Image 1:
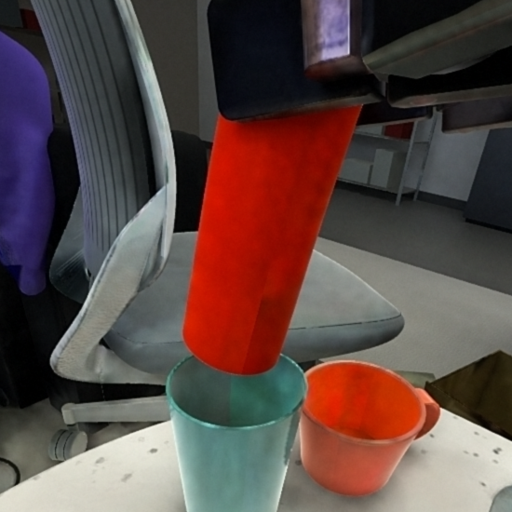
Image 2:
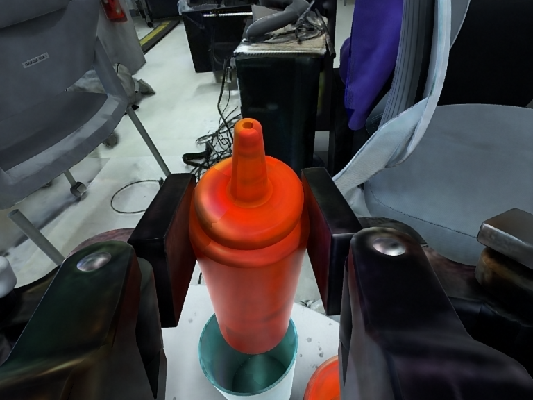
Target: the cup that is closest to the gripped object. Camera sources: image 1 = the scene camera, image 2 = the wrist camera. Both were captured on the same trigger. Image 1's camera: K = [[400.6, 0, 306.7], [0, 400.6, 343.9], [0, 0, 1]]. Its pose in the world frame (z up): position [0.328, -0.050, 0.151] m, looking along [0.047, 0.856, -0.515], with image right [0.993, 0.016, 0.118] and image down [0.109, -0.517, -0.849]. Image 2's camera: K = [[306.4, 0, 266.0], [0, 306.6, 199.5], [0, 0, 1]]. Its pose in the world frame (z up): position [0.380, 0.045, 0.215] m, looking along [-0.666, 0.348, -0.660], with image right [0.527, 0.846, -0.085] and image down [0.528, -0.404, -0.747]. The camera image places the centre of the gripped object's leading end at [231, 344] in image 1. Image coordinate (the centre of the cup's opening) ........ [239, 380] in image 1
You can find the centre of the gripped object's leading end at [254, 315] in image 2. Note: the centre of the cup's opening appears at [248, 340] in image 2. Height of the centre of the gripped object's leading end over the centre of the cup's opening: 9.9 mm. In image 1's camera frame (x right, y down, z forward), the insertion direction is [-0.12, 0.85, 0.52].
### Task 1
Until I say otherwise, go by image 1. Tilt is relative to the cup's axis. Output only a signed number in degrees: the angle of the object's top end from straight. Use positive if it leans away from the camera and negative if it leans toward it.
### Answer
-3

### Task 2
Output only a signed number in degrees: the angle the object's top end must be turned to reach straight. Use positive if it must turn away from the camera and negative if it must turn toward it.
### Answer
3

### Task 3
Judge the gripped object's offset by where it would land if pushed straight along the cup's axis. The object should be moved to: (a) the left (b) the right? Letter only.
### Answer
b

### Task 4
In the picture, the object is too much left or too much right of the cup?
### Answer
Too much left

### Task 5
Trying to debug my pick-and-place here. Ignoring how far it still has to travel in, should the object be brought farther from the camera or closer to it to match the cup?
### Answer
Closer

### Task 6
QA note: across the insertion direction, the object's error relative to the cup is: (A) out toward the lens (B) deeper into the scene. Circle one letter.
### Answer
B

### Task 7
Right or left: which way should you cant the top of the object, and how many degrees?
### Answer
Left, 15 degrees

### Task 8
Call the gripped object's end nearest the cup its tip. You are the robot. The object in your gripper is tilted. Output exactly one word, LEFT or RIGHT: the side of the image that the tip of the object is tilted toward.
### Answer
LEFT

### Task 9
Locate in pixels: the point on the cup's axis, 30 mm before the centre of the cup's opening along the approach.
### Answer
[242, 302]

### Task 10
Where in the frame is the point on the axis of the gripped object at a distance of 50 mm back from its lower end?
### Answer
[279, 206]

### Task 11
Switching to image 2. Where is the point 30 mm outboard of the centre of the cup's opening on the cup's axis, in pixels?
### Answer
[239, 309]

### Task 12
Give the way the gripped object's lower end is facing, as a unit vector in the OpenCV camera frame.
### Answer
[-0.04, 0.58, 0.81]

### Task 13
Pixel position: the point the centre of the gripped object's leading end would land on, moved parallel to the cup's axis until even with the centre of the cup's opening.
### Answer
[256, 325]

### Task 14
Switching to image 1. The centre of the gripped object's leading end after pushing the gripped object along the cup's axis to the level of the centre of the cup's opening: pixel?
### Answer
[231, 367]

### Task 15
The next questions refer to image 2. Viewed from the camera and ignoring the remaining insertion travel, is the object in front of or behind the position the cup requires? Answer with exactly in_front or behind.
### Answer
behind

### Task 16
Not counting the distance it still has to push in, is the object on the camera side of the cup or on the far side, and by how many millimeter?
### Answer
On the far side, 6.0 mm.

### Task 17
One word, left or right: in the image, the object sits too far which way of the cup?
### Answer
right

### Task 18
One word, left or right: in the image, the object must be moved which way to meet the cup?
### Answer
left

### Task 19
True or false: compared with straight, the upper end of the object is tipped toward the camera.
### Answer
True

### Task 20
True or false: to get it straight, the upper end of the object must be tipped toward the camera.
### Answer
False
